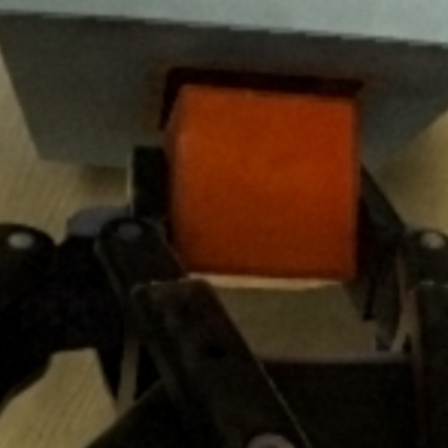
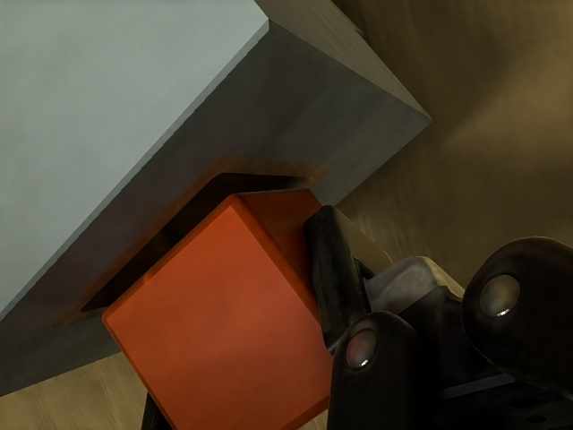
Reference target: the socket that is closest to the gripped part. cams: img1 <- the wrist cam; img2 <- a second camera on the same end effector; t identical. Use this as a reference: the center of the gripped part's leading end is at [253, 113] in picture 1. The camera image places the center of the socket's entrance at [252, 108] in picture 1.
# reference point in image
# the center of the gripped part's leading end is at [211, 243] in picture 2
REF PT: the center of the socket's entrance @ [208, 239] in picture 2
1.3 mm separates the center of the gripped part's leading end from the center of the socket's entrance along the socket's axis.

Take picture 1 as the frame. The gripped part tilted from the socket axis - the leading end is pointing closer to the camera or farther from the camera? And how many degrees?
4° closer
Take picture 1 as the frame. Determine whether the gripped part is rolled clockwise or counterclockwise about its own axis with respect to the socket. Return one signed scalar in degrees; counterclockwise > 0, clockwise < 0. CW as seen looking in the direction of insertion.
-2
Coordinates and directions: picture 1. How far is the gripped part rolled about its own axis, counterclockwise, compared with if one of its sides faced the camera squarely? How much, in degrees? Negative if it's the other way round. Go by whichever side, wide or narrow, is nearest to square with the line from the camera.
-12
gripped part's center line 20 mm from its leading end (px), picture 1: [250, 197]
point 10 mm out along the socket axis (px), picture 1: [252, 149]
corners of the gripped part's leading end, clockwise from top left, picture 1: [180, 79], [360, 96], [309, 140], [163, 127]
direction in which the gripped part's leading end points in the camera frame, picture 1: [0.09, -0.96, 0.28]
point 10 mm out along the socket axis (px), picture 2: [233, 276]
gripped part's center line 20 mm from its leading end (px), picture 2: [266, 318]
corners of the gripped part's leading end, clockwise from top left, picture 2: [94, 315], [231, 188], [307, 184], [198, 279]
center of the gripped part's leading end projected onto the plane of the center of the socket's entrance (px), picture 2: [208, 238]
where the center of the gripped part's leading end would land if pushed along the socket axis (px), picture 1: [253, 108]
